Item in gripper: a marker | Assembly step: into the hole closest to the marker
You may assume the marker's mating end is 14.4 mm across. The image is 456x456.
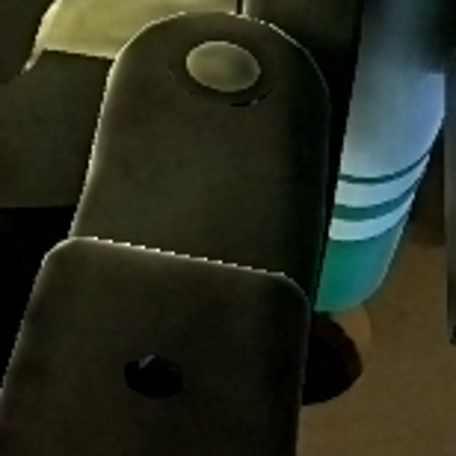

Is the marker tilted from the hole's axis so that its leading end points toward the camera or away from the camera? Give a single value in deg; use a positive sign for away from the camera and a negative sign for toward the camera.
4.2

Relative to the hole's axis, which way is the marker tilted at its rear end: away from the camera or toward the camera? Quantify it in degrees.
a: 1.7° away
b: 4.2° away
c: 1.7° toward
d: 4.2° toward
d

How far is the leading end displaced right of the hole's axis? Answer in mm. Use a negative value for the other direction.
0

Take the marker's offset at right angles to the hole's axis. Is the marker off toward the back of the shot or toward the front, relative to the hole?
Toward the back
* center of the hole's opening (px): [298, 335]
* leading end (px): [324, 250]
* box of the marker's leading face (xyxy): [259, 190, 389, 312]
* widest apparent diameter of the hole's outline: 148 px
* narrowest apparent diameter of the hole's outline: 136 px
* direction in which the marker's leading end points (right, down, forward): [-0.12, 0.39, 0.91]
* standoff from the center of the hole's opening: 14 mm
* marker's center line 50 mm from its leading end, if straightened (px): [391, 11]
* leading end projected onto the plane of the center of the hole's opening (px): [310, 301]
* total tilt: 4.2°
